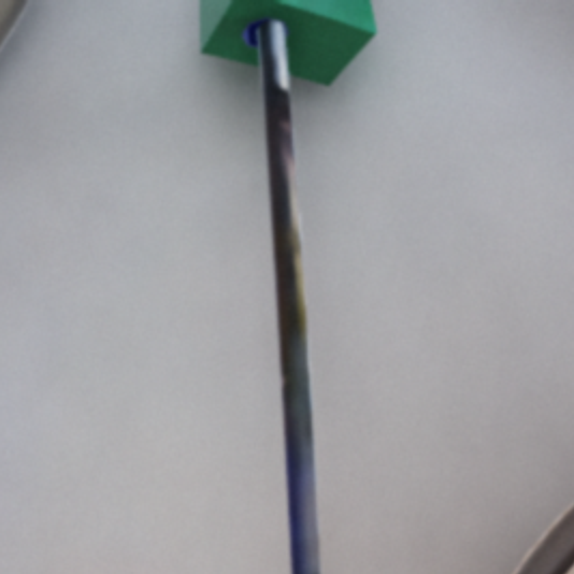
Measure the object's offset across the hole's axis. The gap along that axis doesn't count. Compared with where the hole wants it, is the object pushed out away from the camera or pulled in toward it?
Pulled in
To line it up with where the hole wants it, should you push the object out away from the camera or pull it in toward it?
Push out
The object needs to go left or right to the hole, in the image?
Left
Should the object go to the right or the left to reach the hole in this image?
The left
